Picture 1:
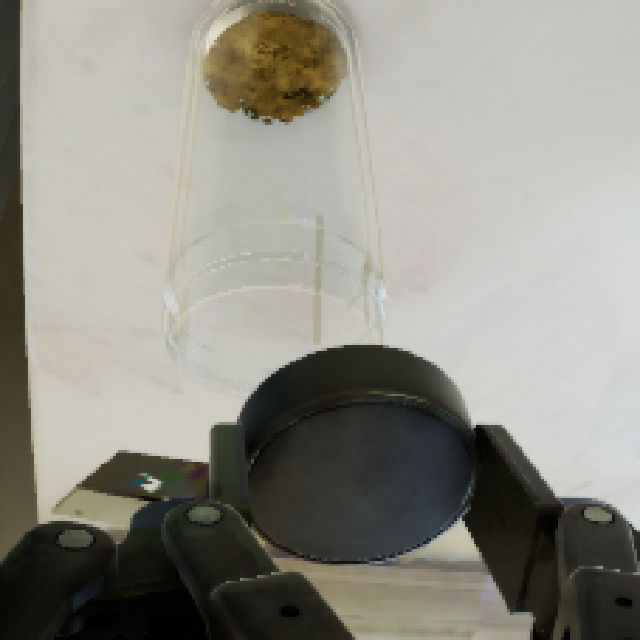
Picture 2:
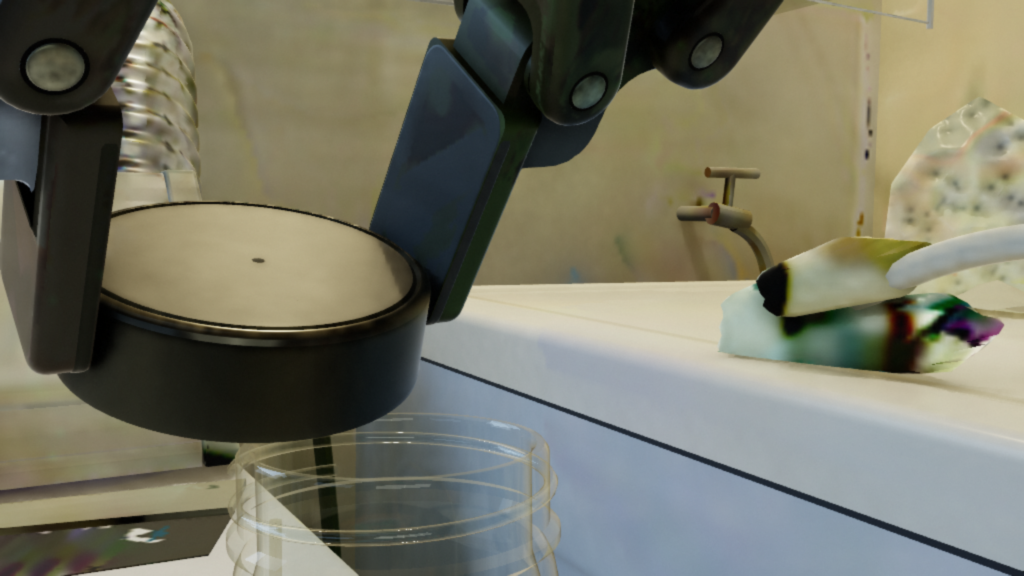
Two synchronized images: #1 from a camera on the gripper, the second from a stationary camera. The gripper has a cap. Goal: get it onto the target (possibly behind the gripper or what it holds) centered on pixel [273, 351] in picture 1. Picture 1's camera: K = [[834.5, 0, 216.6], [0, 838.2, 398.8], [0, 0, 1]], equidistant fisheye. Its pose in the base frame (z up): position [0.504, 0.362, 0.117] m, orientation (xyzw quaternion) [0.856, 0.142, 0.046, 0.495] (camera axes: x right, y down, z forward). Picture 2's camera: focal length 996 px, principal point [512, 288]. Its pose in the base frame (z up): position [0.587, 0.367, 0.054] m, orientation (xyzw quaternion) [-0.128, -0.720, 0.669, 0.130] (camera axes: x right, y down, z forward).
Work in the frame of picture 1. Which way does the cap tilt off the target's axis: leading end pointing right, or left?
Left
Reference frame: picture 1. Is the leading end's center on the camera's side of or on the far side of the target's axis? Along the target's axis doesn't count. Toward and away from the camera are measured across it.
Far side
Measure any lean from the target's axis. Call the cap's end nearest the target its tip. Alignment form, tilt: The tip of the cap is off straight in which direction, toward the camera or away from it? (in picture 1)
The tip is off straight by 19.0° away from the camera.
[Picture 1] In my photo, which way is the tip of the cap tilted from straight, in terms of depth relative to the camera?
Away from the camera
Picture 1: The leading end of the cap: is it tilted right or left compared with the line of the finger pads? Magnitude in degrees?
Right, 0.3 degrees
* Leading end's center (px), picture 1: [352, 440]
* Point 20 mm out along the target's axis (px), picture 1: [270, 438]
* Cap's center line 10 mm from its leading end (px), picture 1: [358, 474]
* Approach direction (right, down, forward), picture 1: [0.06, -0.86, 0.51]
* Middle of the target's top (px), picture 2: [396, 439]
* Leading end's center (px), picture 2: [244, 351]
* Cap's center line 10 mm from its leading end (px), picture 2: [249, 287]
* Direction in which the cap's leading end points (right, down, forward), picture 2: [-0.18, 0.92, 0.36]
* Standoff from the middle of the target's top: 12.7 mm
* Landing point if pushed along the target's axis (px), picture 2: [244, 438]
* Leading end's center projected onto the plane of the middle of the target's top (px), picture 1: [351, 388]
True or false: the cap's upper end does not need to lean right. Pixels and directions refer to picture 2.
true
